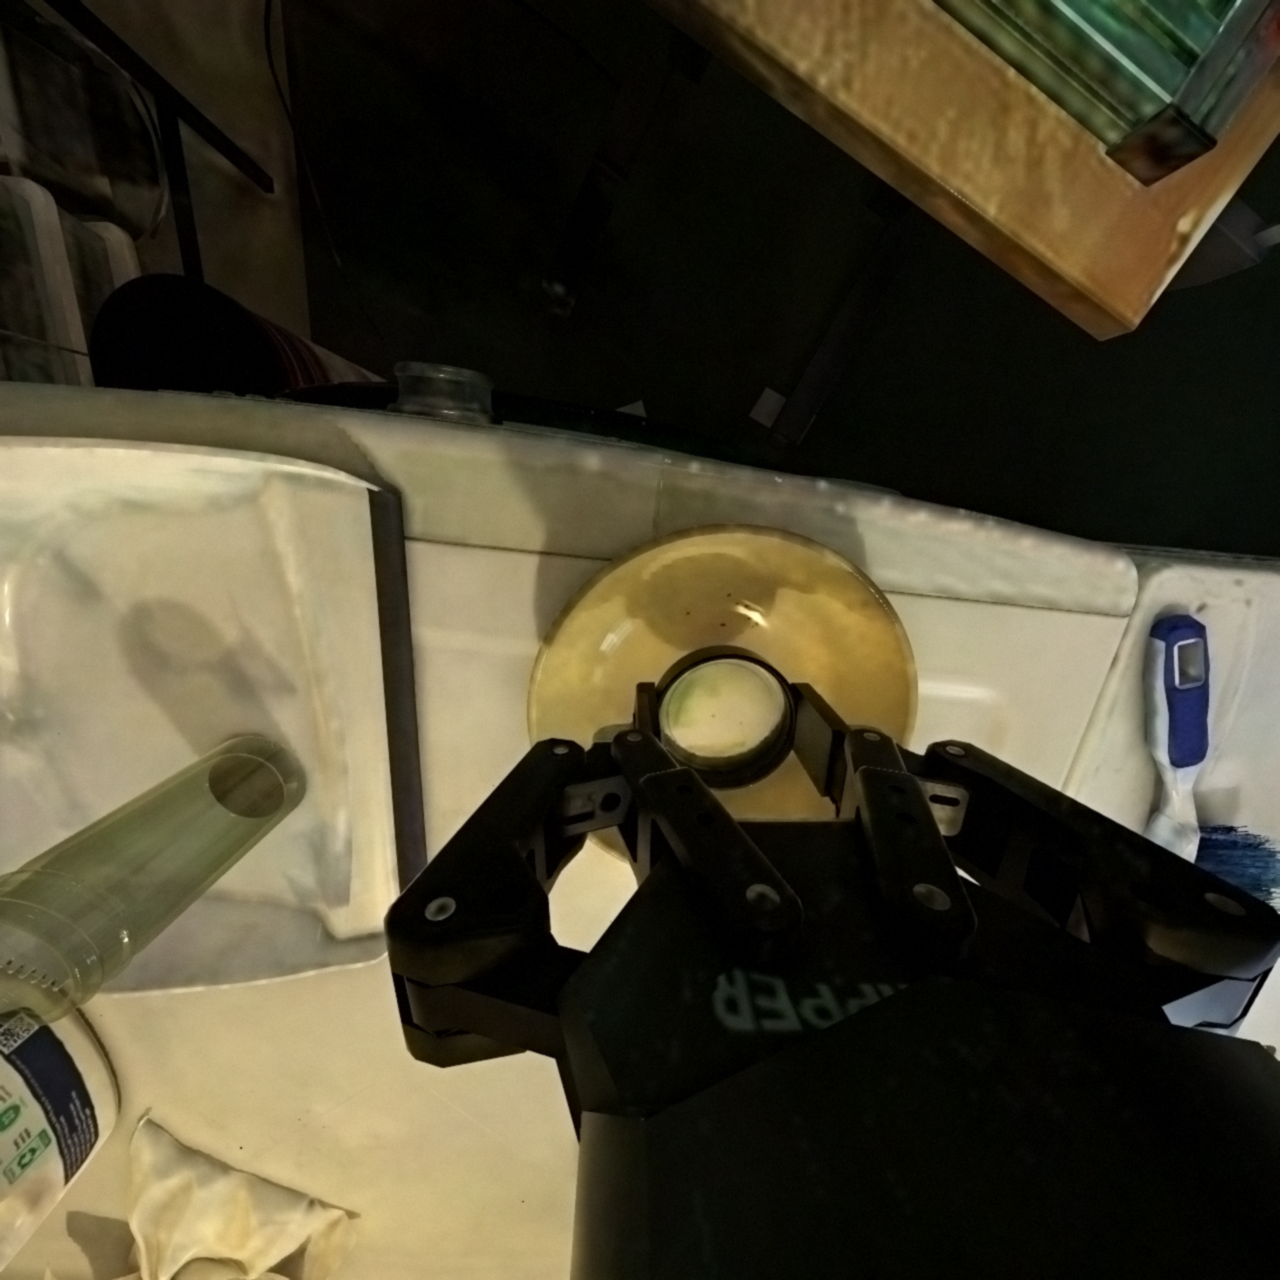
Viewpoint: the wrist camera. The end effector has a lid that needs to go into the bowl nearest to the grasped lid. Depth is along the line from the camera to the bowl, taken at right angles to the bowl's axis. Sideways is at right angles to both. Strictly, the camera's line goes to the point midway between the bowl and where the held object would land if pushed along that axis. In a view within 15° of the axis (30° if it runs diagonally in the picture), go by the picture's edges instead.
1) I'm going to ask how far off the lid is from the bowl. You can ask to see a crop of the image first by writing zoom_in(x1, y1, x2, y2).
zoom_in(320, 370, 1040, 1090)
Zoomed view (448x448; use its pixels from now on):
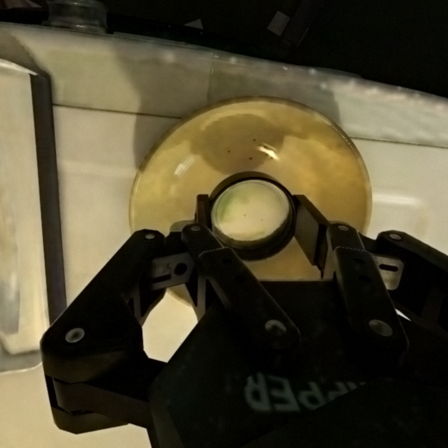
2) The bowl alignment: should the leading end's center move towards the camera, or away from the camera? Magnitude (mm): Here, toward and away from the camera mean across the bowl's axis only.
6.5 mm away
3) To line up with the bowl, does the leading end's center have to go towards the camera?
No
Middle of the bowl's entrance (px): (250, 219)
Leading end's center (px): (248, 211)
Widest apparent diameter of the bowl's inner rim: 235 px
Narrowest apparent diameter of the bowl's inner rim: 212 px
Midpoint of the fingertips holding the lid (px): (248, 207)
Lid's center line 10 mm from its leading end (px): (251, 219)
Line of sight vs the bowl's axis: 28°
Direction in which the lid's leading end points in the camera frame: [-0.03, -0.27, 0.96]
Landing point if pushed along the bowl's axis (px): (247, 210)
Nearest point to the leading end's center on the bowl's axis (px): (251, 221)
